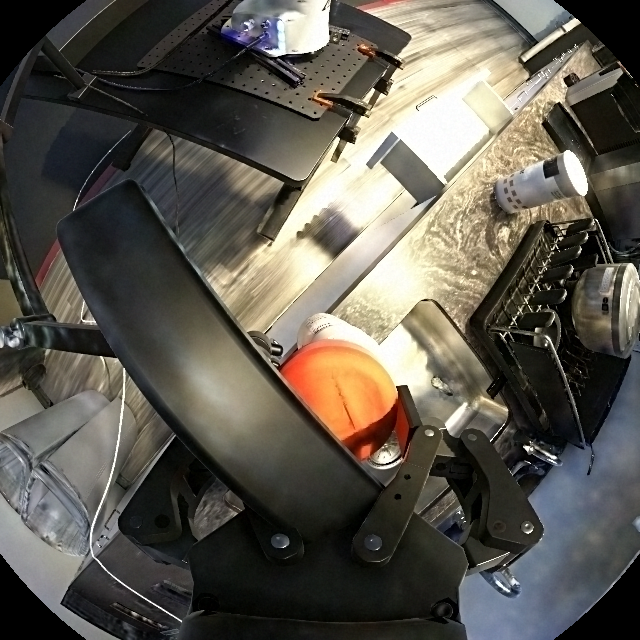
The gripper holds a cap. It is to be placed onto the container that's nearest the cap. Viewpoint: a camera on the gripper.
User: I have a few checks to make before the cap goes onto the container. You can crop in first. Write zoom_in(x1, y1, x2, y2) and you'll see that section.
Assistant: zoom_in(250, 220, 500, 470)
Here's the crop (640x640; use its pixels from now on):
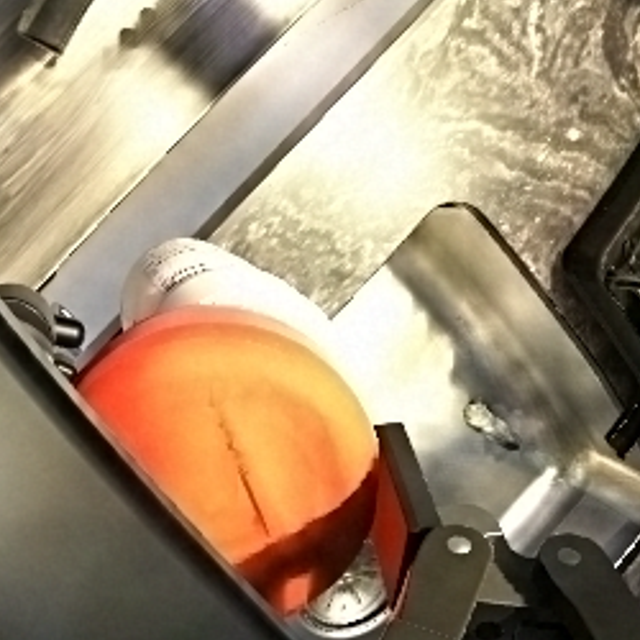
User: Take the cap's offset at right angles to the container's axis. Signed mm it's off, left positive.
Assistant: 24.6 mm
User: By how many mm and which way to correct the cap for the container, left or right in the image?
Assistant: 24.6 mm right
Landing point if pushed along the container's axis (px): (179, 381)
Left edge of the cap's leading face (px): (70, 440)
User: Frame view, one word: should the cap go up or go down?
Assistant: down
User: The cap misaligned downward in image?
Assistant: No
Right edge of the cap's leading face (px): (358, 444)
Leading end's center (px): (214, 444)
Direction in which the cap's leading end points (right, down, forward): [0.07, -0.10, 0.99]
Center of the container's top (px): (253, 382)
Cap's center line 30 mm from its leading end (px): (211, 495)
